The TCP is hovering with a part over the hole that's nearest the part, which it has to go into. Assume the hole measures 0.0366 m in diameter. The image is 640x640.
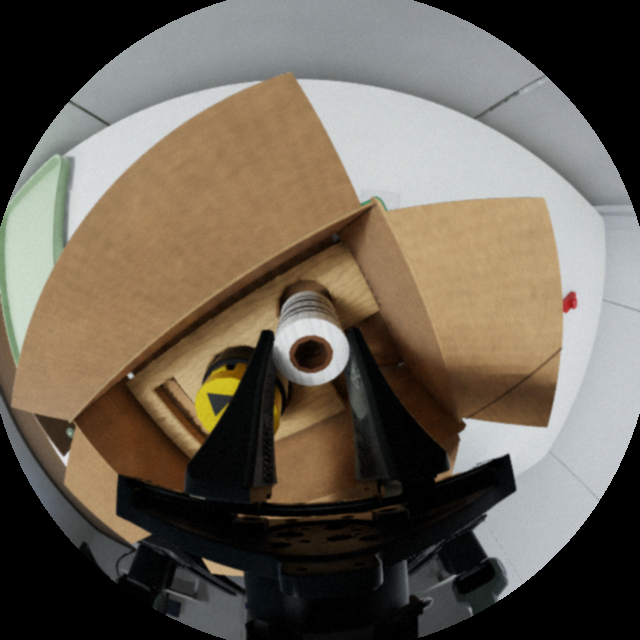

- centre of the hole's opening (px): (306, 308)
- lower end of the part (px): (307, 317)
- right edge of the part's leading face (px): (335, 317)
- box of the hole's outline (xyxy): [276, 278, 335, 336]
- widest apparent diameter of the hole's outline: 60 px
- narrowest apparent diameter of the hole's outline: 58 px
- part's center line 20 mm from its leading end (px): (309, 330)
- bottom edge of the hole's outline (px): (306, 336)
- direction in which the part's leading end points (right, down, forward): [-0.08, -0.36, 0.93]
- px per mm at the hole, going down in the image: 1.5
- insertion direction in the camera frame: [-0.08, -0.25, 0.97]
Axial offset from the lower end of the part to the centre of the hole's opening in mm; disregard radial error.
Can't tell exactly from nearly end-on: about 2 to 18 mm. A side view would settle it.
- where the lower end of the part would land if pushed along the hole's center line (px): (307, 314)
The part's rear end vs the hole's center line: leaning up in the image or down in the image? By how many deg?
7° down
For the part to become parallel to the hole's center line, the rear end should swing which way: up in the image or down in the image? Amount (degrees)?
7° up
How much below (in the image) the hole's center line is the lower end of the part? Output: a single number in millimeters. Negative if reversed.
4.3
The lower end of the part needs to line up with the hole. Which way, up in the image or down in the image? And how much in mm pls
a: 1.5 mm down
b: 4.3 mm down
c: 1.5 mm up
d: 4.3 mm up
d
